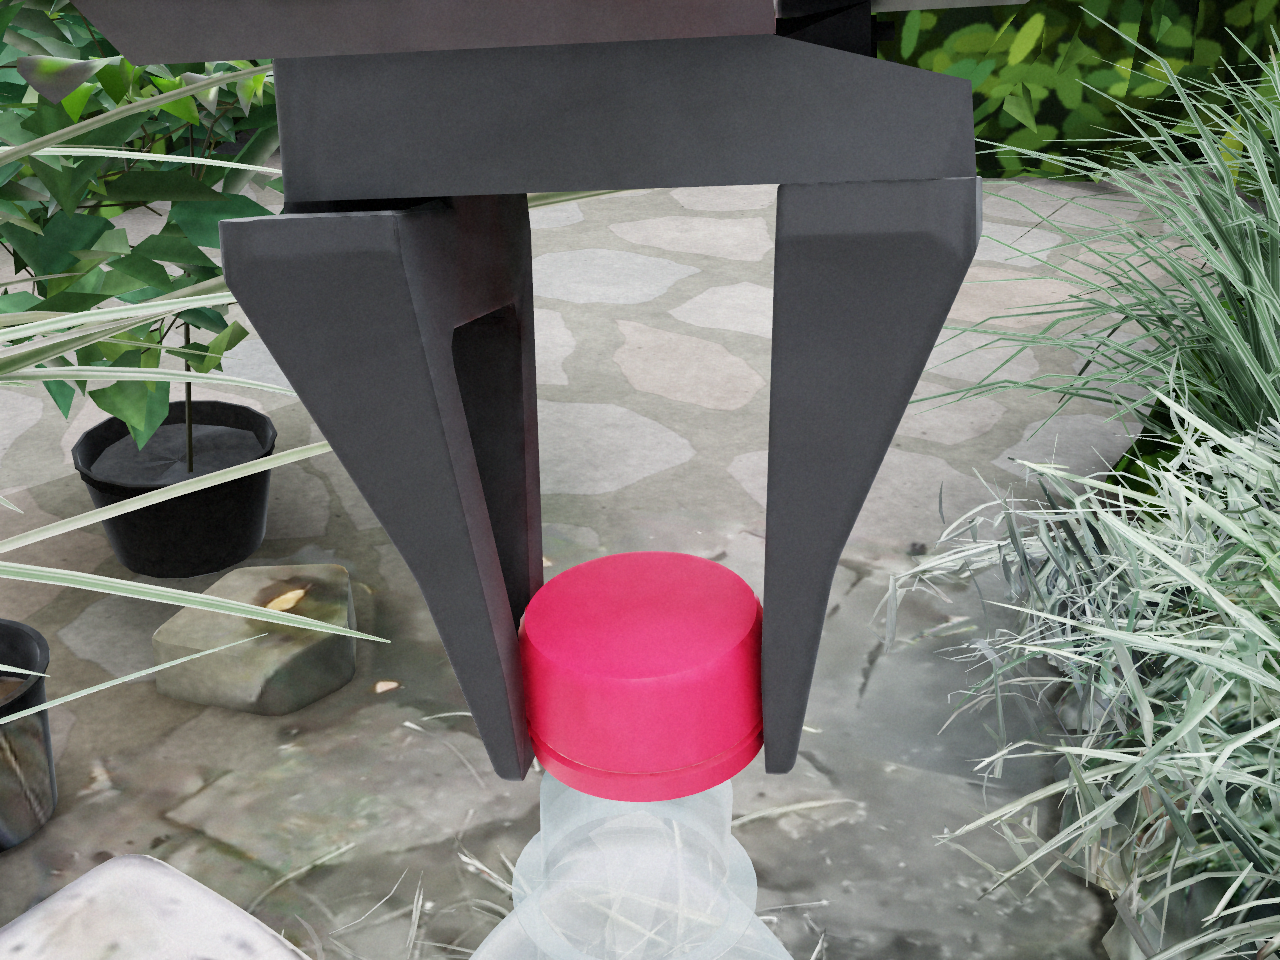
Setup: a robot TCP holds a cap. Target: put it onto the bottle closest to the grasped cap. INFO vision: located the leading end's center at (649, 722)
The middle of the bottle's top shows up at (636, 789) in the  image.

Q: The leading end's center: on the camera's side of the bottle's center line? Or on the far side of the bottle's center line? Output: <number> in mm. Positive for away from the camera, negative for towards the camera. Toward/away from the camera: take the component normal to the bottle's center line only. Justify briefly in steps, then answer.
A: Leading end at (649, 722), bottle at (636, 789)
Gap along the axis ≈ 5.1 mm
Pushed straight on, it lands at (648, 752)
Its miss has a component of 36.6 px away from the camera
Scale that way ≈ 4.92 px/mm
Offset = 36.6 / 4.92 = 7.4 mm
Final answer: 7.4
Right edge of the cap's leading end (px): (769, 717)
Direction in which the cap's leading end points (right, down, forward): [0.07, 0.88, 0.47]
